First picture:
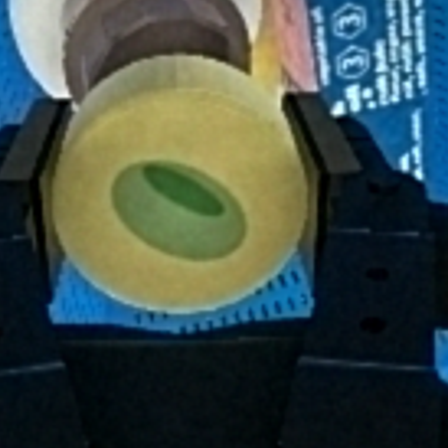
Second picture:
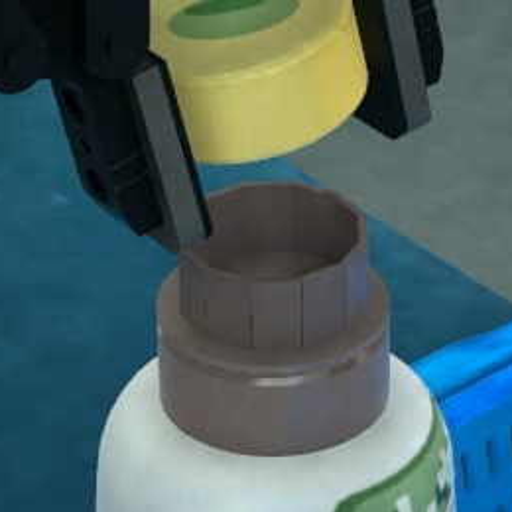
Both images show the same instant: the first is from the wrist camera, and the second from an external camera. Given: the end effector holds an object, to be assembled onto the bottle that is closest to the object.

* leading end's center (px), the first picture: x=178, y=161
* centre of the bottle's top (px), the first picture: x=170, y=91
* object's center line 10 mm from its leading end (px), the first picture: x=179, y=188
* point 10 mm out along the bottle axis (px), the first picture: x=179, y=113
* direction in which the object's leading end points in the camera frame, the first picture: [-0.01, -0.28, 0.96]
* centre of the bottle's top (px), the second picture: x=272, y=230
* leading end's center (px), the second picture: x=255, y=103
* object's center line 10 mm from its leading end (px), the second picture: x=243, y=53
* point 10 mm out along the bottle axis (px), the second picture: x=272, y=182
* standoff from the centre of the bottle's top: 27 mm
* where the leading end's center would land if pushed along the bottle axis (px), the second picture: x=257, y=236
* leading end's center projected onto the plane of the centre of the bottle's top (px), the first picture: x=154, y=93

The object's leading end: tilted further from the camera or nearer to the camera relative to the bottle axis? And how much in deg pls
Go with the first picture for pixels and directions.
7.8 deg further

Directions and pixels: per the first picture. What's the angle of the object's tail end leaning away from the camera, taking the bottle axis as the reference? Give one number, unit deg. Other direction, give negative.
-7.8

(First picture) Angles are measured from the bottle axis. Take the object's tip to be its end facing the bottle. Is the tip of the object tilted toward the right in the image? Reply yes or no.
yes
